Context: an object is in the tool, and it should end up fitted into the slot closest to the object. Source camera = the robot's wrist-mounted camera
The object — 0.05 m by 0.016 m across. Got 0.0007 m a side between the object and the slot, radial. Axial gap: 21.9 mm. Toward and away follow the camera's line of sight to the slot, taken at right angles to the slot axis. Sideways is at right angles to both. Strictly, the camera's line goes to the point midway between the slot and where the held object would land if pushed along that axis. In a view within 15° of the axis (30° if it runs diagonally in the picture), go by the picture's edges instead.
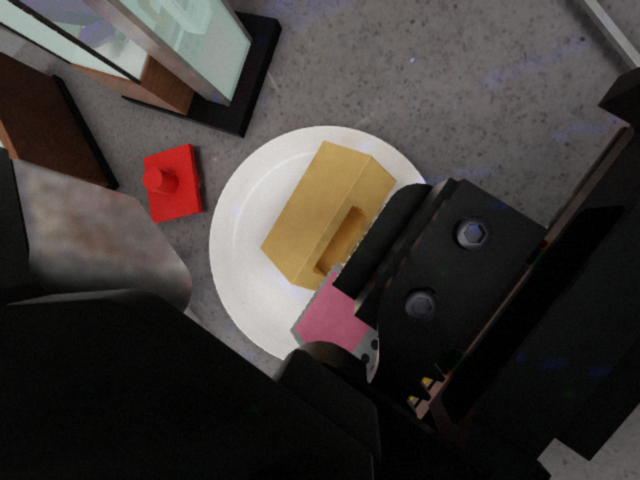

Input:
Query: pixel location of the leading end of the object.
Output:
[319, 298]
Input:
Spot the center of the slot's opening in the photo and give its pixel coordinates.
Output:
[340, 242]
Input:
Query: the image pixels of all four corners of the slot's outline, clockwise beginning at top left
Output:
[353, 203], [368, 214], [328, 277], [311, 271]
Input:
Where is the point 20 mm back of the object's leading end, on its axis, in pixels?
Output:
[339, 320]
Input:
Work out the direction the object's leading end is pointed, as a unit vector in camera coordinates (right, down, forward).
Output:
[-0.53, -0.45, 0.72]
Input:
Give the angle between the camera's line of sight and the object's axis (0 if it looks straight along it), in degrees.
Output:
52°
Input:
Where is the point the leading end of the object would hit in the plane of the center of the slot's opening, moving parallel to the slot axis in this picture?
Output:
[301, 278]
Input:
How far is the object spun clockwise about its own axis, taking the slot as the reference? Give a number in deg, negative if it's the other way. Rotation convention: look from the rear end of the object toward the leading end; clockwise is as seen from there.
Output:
1
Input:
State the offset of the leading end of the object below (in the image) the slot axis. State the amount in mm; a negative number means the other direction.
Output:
34.4
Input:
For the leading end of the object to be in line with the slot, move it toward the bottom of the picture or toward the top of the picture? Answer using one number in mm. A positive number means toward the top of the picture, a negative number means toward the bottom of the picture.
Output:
34.4
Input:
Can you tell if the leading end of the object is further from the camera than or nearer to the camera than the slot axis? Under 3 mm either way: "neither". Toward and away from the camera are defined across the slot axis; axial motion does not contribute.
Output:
Nearer
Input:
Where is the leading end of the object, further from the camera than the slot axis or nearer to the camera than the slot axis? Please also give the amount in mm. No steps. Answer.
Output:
Nearer, 4.9 mm
